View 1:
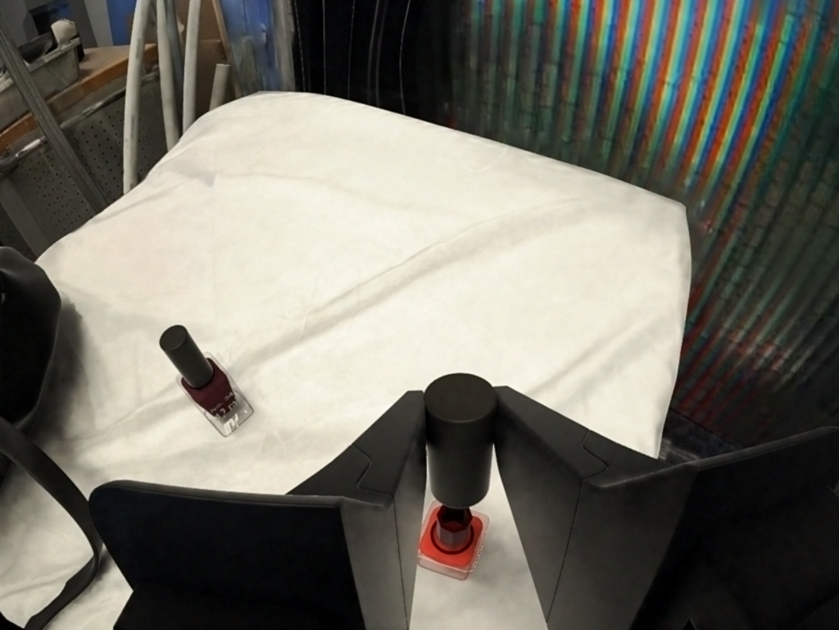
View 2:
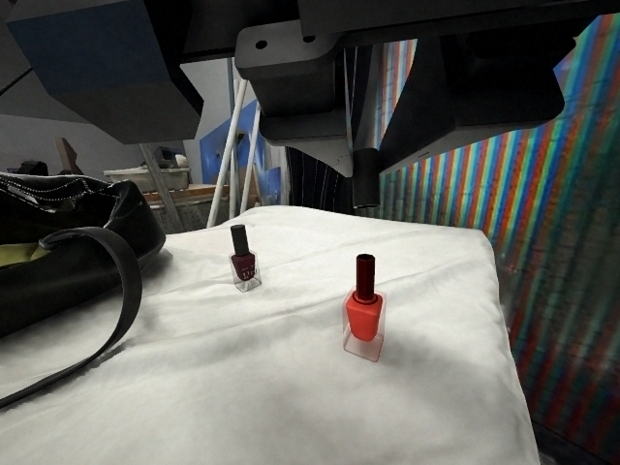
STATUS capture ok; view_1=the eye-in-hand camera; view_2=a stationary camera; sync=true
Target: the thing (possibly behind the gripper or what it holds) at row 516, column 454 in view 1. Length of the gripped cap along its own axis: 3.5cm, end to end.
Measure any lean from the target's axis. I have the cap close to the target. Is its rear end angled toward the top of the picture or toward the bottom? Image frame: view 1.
Top
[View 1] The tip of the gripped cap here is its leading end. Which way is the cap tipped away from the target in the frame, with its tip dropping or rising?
dropping
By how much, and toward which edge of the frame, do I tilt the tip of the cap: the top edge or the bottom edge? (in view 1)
17° toward the top edge
